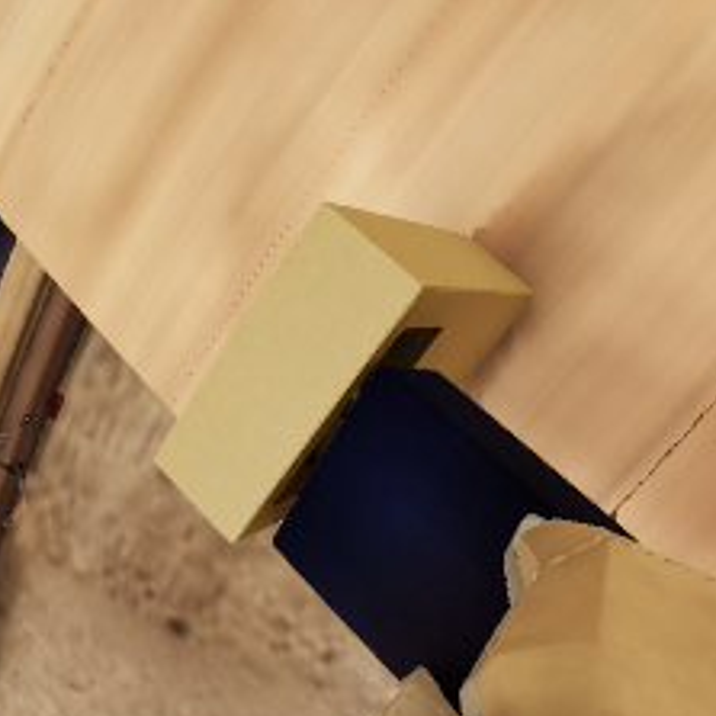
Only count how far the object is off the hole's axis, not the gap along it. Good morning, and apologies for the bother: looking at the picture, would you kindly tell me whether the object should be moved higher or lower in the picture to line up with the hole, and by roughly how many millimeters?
Higher, by 8.8 mm
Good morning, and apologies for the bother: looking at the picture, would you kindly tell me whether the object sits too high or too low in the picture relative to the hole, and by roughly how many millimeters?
Too low, by 8.8 mm
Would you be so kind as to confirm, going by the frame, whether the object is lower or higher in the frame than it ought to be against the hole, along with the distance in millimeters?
Lower, 8.8 mm
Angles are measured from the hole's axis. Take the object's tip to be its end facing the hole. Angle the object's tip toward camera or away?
toward
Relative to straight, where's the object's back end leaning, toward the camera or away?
It's leaning toward the camera.
